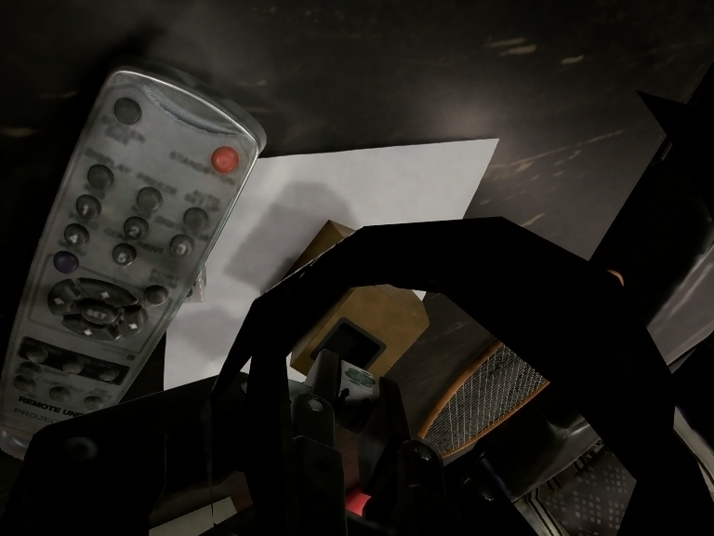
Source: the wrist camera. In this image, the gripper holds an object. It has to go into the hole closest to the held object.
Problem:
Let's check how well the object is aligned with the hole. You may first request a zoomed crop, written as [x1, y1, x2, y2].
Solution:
[240, 290, 400, 450]
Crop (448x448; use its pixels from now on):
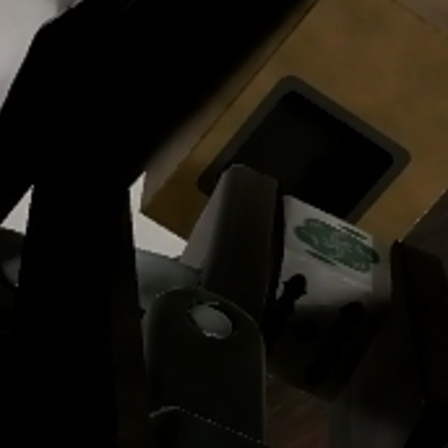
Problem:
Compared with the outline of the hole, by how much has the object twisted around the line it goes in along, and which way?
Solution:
Anticlockwise, 9°.
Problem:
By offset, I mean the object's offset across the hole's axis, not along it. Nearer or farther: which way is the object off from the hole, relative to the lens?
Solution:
Nearer
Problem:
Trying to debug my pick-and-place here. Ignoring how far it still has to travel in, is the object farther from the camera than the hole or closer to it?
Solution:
Closer
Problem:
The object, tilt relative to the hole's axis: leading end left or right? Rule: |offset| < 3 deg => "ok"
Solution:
ok
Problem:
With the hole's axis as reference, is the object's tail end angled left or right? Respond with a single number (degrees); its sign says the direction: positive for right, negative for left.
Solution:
-1
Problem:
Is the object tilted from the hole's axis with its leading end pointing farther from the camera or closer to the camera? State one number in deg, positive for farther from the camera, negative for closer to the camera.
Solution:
+7
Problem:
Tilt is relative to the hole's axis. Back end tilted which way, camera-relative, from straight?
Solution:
Toward the camera.
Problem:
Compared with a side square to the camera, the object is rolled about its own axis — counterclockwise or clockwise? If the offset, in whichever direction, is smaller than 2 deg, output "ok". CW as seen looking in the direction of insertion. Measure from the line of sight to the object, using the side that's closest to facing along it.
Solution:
clockwise
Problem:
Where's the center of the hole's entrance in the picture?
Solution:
(303, 170)
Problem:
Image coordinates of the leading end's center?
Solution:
(308, 265)
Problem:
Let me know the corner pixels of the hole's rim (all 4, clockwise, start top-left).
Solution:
(290, 87), (397, 158), (316, 250), (209, 183)
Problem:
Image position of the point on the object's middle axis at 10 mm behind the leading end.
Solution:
(308, 304)
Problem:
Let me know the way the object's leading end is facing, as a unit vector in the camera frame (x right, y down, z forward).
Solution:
[-0.01, -0.27, 0.96]
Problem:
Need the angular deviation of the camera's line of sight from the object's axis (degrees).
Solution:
28
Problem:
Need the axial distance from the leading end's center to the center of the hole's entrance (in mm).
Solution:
25.9
